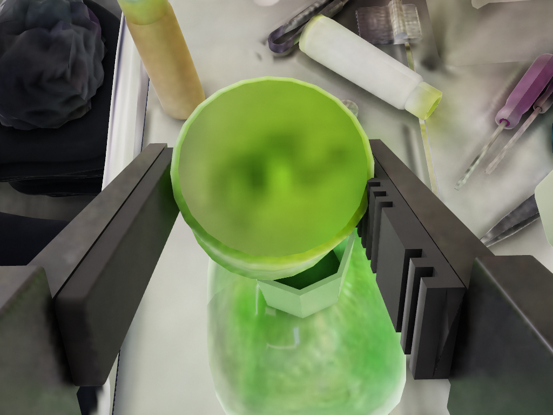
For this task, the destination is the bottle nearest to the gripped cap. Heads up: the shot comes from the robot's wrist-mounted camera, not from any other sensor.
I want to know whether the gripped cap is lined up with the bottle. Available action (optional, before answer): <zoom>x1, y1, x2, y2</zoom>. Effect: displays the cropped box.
<zoom>140, 20, 460, 340</zoom>
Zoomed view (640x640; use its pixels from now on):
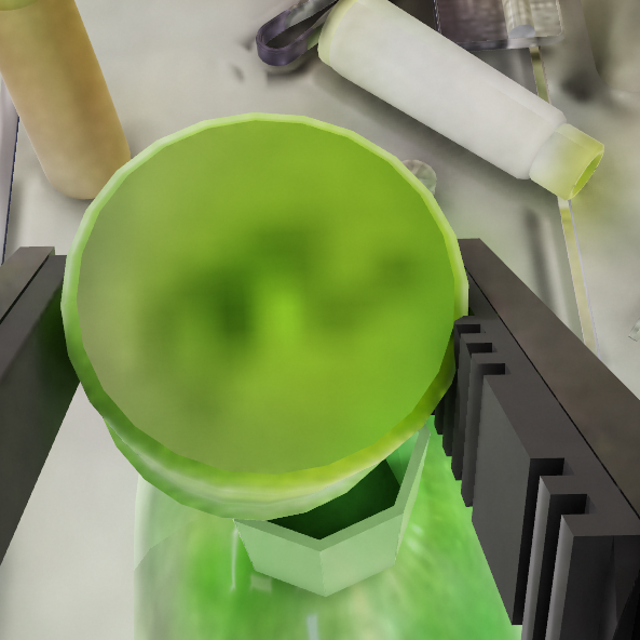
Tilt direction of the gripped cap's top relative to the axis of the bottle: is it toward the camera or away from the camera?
toward
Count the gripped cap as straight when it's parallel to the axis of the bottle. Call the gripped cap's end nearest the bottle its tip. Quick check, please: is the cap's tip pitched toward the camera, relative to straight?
No
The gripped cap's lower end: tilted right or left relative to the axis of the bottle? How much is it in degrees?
2.3 degrees left
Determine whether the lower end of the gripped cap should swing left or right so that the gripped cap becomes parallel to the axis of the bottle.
right
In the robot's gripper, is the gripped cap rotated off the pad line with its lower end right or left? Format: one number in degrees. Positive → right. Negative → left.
0.3
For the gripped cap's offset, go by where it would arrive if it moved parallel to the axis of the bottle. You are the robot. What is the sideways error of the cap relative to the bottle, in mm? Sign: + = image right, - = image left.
-6 mm
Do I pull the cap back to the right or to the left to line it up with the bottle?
right
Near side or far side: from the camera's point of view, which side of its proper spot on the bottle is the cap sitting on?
Far side
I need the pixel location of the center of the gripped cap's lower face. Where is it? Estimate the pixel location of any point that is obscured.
x=253, y=361
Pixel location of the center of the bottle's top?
x=315, y=437
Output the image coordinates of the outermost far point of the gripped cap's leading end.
x=234, y=212
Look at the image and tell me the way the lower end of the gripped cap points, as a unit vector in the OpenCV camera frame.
[0.00, 0.21, 0.98]
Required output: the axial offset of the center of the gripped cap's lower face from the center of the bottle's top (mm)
20
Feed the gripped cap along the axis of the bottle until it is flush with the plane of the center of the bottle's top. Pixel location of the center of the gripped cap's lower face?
x=266, y=423
